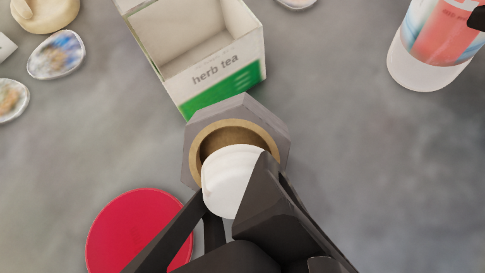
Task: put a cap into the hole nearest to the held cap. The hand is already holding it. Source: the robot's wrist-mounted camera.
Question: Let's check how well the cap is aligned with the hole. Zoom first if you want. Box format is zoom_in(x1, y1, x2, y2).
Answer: zoom_in(190, 80, 340, 230)
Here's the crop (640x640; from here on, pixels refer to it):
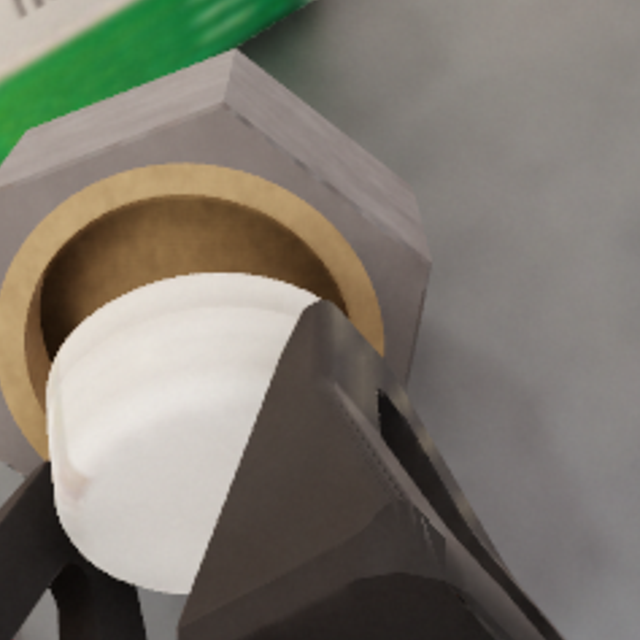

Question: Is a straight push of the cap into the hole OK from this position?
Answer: No. Tilt the cap's rear end 12 degrees left and 21 degrees to the near side, pivoting on its leading end. Move the cap 3.4 mm left. Then guide it straight in.

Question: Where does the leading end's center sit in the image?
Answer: (207, 383)

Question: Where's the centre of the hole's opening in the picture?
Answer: (187, 351)

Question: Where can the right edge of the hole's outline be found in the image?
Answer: (350, 379)

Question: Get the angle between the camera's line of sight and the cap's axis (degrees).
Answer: 48

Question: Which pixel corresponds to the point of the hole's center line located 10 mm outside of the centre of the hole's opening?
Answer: (181, 381)

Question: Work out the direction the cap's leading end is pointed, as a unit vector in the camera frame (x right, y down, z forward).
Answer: [-0.09, -0.66, 0.74]

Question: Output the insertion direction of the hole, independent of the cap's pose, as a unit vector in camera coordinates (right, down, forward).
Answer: [0.05, -0.32, 0.94]

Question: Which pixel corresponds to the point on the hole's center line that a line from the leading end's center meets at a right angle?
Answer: (181, 383)

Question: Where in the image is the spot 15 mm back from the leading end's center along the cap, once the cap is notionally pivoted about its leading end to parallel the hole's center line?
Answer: (199, 435)
